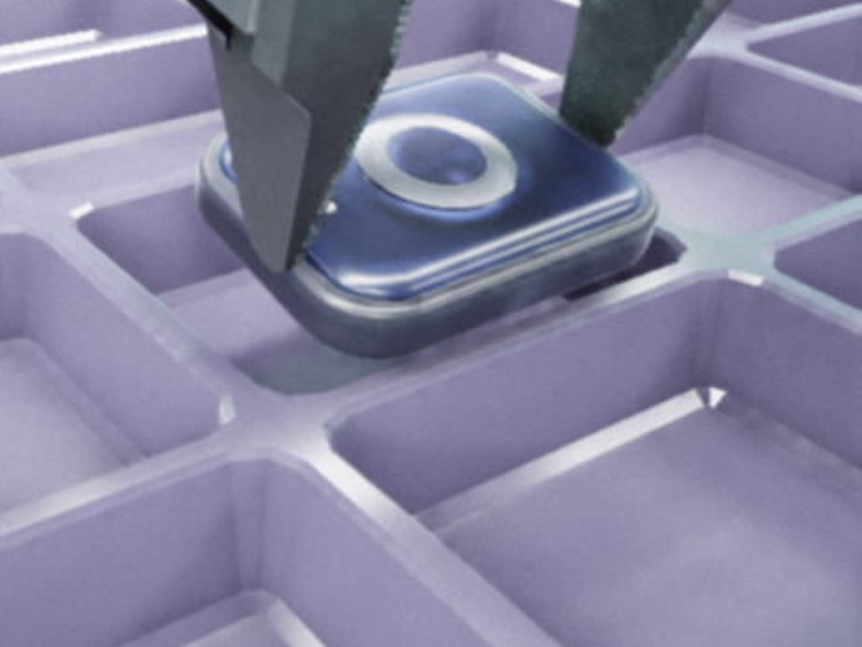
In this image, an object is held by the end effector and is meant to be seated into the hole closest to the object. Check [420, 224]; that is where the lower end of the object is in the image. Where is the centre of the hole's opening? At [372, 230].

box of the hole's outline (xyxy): [55, 118, 703, 405]
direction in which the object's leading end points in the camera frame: [-0.10, 0.78, 0.62]
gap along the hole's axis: 7 mm
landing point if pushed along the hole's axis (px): [417, 271]
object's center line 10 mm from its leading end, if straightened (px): [426, 151]
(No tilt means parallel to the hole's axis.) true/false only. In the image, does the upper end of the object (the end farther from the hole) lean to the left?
false
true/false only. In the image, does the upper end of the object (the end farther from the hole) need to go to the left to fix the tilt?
true
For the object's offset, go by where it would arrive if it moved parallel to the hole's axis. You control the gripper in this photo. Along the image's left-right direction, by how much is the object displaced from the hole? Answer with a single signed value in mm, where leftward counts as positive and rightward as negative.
-6 mm
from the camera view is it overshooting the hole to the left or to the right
to the right
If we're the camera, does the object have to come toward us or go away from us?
away from us
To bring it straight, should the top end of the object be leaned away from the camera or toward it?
Lean it 11 degrees away from the camera.
